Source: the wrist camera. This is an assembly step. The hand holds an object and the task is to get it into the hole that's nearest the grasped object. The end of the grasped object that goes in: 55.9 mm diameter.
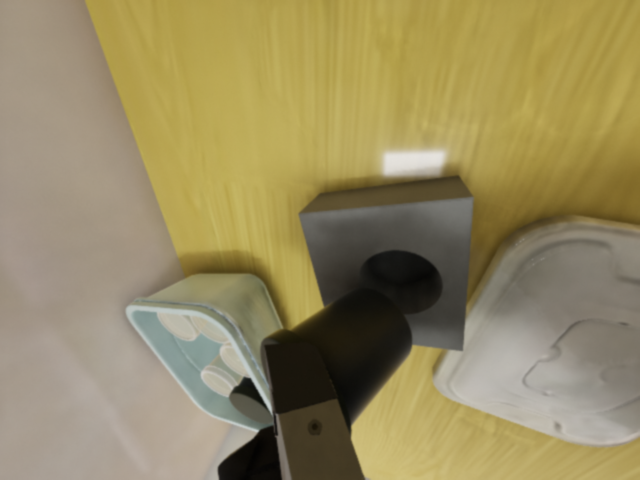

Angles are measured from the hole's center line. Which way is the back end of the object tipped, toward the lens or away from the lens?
Toward the lens

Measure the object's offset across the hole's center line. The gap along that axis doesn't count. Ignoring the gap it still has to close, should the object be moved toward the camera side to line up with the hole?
Yes

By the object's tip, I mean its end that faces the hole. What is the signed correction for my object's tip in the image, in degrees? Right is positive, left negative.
-27°

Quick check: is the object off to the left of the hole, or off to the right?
It's off to the left.

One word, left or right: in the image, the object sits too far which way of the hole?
left

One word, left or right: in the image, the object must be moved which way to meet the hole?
right
